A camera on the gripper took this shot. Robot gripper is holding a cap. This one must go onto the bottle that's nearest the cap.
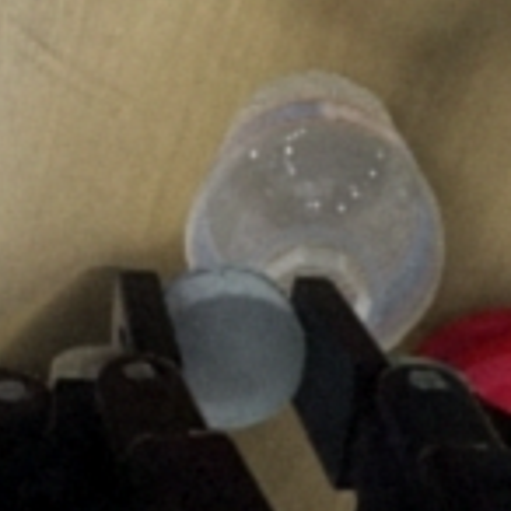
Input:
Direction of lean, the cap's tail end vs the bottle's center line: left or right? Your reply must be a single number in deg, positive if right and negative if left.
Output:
15
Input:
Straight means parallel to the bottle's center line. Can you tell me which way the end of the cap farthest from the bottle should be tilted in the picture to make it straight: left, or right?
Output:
Left
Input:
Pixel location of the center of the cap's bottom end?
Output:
(218, 332)
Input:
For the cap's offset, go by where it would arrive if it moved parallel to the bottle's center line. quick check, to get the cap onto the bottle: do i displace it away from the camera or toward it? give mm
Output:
away from the camera, 3 mm
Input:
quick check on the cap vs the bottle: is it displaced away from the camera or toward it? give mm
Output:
toward the camera, 3 mm
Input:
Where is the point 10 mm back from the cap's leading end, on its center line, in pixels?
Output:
(227, 357)
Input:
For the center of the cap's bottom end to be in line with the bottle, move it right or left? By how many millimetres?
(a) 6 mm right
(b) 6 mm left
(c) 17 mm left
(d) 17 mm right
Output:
d
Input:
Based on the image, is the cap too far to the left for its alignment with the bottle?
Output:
Yes
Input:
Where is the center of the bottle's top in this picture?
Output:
(310, 310)
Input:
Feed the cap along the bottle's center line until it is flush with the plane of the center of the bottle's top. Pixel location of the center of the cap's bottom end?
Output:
(229, 286)
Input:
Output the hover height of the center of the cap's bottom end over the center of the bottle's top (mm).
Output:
27
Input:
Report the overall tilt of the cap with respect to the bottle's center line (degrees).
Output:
15
